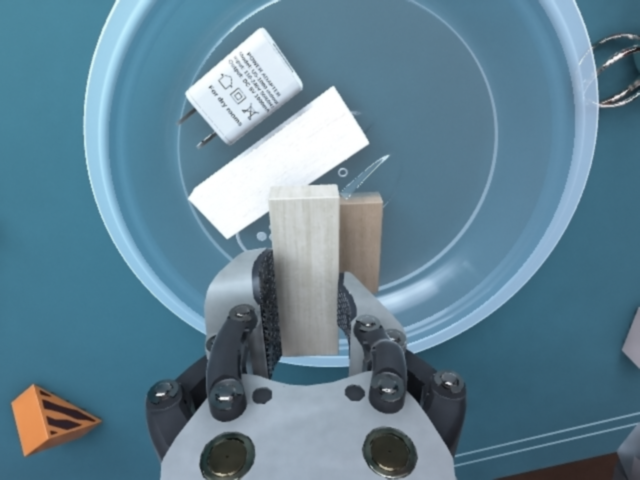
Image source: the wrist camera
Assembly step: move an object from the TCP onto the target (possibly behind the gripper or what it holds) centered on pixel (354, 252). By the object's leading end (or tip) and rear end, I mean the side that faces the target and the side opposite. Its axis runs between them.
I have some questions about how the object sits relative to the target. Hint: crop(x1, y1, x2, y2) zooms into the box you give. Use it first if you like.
crop(190, 90, 450, 350)
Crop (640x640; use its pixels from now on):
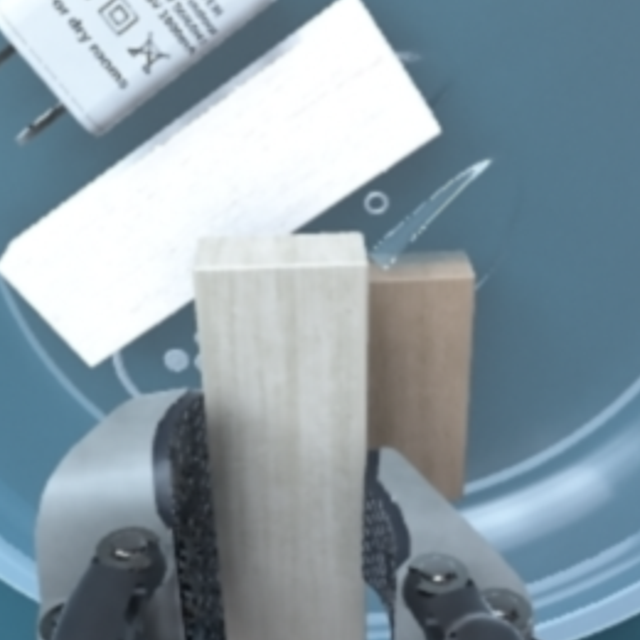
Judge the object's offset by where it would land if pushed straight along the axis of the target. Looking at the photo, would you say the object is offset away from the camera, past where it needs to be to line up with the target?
No
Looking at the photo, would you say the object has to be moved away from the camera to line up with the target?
Yes
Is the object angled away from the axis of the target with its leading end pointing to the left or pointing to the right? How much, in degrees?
0.1 deg right
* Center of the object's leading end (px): [289, 441]
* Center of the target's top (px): [405, 399]
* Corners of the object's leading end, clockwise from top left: [198, 236], [362, 231], [361, 605], [230, 610]
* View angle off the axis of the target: 32.5 deg
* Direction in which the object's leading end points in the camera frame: [-0.03, -0.49, 0.87]
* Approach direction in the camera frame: [-0.04, -0.50, 0.87]
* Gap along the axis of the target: 21 mm
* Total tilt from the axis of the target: 0.8 deg
